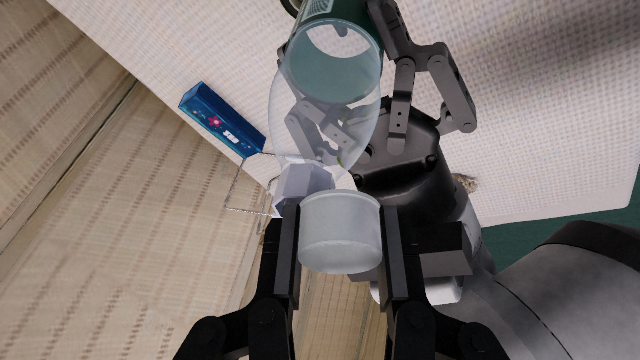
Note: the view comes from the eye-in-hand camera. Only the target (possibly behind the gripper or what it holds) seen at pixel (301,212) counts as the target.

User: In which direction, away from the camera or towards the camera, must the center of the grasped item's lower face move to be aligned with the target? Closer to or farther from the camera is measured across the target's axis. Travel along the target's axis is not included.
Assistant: away
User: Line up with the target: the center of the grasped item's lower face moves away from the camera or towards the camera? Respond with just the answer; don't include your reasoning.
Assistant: away
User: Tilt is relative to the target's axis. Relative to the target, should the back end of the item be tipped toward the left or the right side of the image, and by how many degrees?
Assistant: Toward the left side, 7 degrees
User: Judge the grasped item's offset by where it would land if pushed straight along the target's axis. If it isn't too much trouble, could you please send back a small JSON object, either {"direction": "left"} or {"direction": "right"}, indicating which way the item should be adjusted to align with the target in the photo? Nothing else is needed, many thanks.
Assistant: {"direction": "left"}
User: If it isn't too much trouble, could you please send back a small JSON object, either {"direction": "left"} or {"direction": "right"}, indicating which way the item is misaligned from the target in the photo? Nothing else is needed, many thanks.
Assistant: {"direction": "right"}
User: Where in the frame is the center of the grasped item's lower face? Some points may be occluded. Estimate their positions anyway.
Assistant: [339, 210]
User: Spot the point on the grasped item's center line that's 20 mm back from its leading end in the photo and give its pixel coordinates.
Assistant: [339, 257]
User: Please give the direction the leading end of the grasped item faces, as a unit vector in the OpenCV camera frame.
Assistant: [0.03, -0.82, 0.56]
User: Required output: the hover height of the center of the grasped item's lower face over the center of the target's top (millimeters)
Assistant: 2.6 mm
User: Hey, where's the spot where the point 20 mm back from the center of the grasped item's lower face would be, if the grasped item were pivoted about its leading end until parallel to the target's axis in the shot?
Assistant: [333, 256]
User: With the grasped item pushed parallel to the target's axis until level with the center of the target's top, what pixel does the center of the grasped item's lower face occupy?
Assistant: [340, 205]
